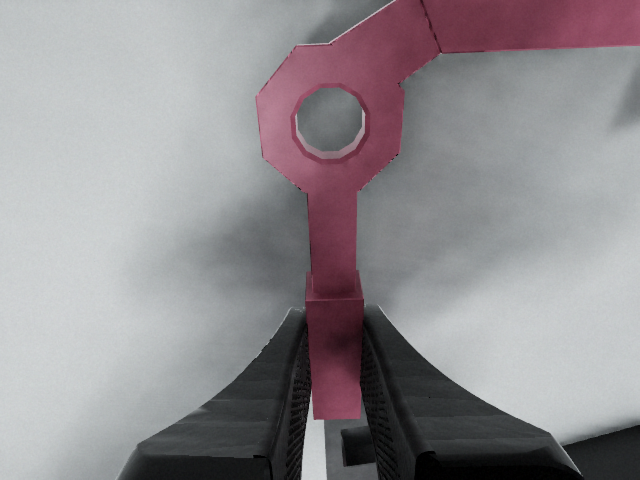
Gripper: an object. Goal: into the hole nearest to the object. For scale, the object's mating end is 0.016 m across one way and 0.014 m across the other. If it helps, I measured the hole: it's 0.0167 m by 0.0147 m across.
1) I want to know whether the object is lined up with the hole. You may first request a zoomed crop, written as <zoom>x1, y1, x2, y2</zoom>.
<zoom>200, 190, 490, 480</zoom>
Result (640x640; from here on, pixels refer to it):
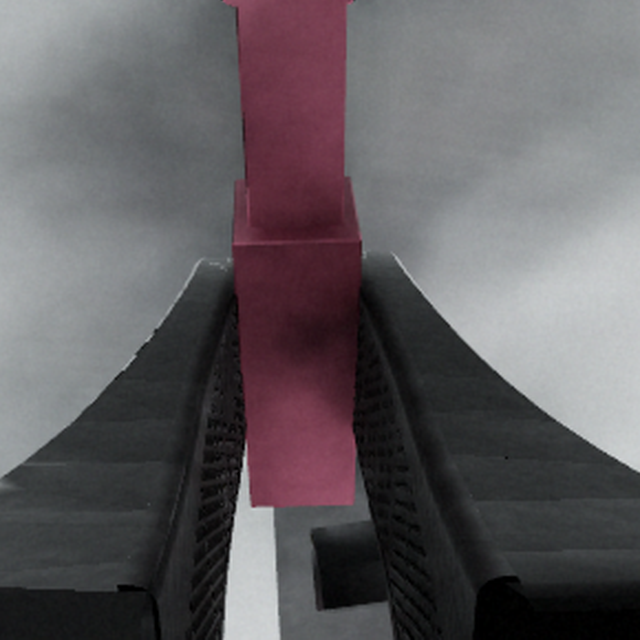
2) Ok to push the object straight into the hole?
Not yet. Tilt the object's back end 8° to the left, pivoting on its leading end. Shift the object 6.0 mm to the right and 1.2 mm toward the viewer. Then guide it straight in.
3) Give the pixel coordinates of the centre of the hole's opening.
[358, 561]
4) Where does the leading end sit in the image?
[300, 467]
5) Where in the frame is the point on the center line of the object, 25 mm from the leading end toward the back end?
[298, 356]
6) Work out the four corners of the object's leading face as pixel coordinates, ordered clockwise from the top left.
[251, 432], [345, 429], [354, 505], [250, 508]
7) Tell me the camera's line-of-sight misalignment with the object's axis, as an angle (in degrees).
36
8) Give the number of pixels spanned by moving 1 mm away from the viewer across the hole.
5.6
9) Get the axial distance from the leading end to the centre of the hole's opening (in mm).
27.5
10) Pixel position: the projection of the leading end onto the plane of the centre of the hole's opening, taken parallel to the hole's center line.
[325, 563]
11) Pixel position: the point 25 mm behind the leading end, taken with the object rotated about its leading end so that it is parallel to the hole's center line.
[272, 360]
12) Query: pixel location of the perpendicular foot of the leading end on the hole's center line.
[337, 464]
